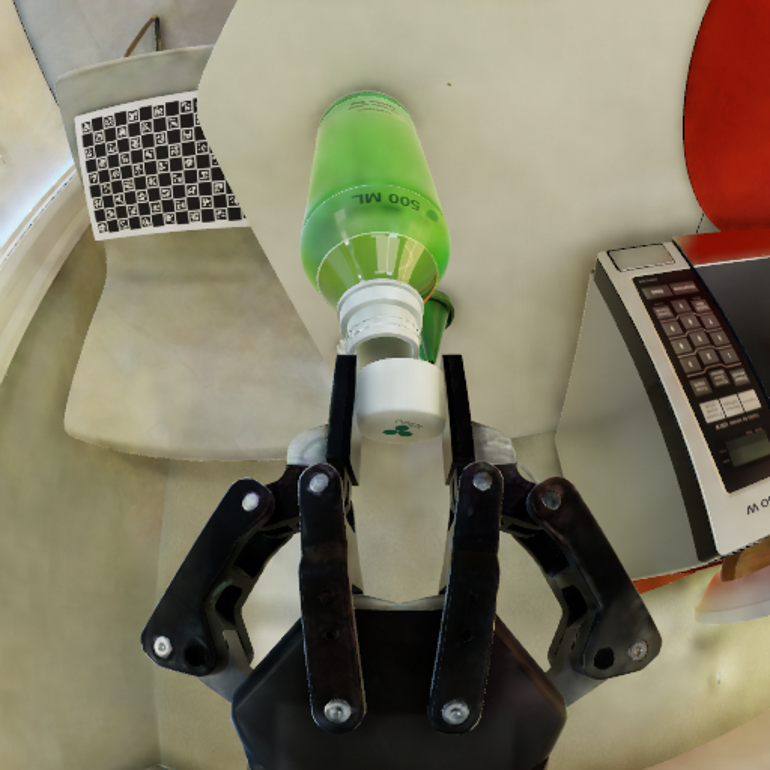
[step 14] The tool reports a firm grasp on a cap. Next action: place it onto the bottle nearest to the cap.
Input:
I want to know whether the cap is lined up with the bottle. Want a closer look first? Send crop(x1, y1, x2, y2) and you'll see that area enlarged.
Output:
crop(280, 320, 480, 520)
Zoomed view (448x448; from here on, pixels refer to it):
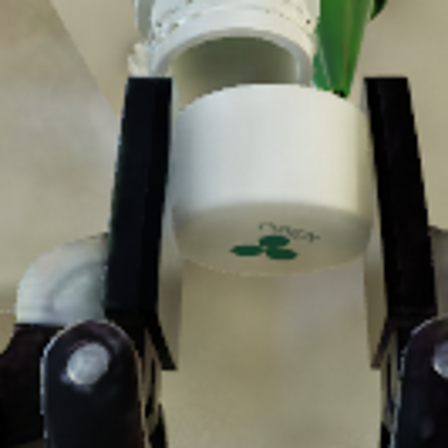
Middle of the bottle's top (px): [233, 79]
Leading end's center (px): [271, 133]
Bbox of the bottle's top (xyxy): [152, 28, 313, 124]
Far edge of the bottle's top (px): [238, 124]
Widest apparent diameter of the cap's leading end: 203 px
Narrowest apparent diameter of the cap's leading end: 98 px
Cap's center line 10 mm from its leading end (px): [271, 195]
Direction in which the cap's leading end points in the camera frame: [0.02, -0.88, 0.47]
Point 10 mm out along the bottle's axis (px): [237, 134]
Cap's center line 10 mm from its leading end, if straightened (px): [277, 192]
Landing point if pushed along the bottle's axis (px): [265, 78]
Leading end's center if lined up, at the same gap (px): [237, 135]
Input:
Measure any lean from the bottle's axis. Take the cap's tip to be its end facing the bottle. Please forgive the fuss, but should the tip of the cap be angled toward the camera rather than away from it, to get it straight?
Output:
No
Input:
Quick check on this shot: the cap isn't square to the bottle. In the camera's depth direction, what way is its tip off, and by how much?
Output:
Toward the camera, 4°
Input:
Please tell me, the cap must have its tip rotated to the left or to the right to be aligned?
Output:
To the left.
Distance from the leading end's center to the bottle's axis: 5.0 mm
